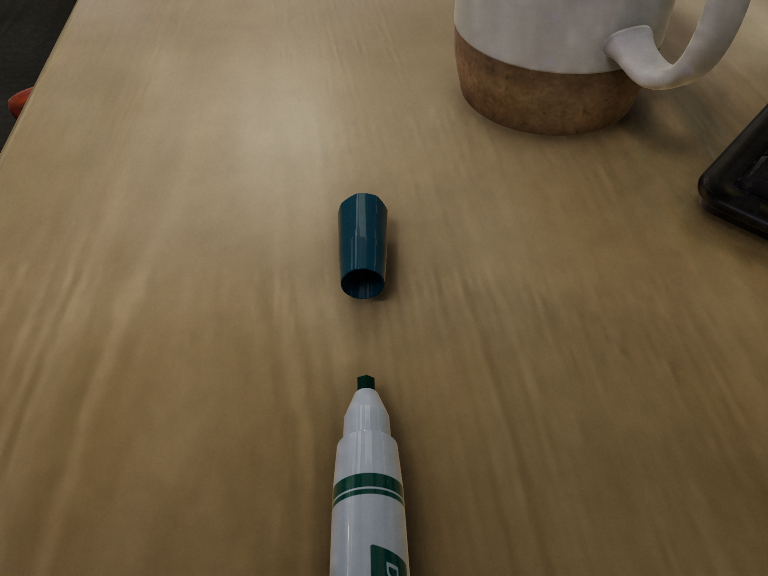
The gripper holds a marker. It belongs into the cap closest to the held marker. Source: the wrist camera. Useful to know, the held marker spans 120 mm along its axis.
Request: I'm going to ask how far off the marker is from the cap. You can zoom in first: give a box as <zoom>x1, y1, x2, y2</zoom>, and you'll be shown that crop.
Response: <zoom>210, 180, 480, 450</zoom>
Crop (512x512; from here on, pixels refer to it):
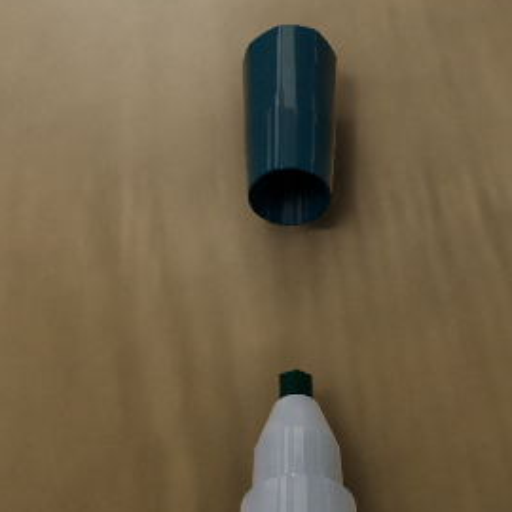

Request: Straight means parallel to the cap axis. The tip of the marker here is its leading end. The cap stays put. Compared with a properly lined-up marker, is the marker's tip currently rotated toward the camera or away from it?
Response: The tip is rotated 3° away from the camera.

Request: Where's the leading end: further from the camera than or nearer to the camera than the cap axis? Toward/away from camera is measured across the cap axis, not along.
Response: further

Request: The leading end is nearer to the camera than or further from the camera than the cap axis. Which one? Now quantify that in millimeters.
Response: 3 mm further

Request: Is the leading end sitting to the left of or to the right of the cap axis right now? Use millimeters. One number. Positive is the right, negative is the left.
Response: 0
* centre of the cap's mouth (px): [289, 197]
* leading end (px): [292, 371]
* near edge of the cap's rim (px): [289, 168]
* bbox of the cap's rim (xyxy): [250, 168, 328, 224]
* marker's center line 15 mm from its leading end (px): [293, 453]
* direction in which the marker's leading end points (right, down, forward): [-0.03, -0.68, 0.73]
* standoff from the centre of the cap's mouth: 34 mm
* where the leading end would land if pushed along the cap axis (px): [291, 210]
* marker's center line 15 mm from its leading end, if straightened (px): [292, 456]
